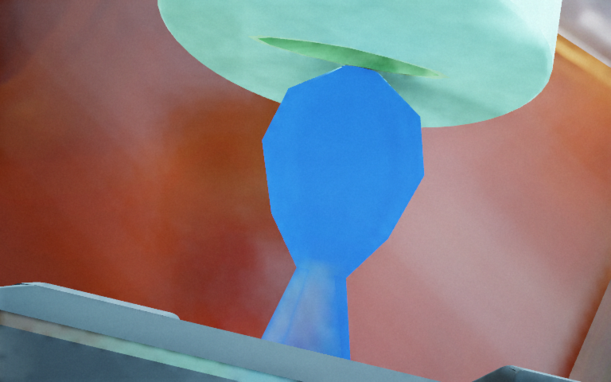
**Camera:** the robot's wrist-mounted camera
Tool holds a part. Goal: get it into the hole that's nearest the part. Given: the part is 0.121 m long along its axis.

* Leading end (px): (361, 70)
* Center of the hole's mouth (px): (348, 56)
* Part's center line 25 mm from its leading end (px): (336, 184)
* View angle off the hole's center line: 66°
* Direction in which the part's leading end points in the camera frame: [0.21, -0.96, 0.19]
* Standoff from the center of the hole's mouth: 1.7 mm
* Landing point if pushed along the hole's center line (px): (362, 62)
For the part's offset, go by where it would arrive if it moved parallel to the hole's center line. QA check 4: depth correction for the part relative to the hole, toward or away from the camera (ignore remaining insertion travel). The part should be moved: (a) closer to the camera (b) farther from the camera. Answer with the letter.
a
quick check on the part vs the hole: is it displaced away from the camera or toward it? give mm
away from the camera, 1.7 mm
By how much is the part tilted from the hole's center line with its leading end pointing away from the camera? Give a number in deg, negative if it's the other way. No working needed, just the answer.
-2
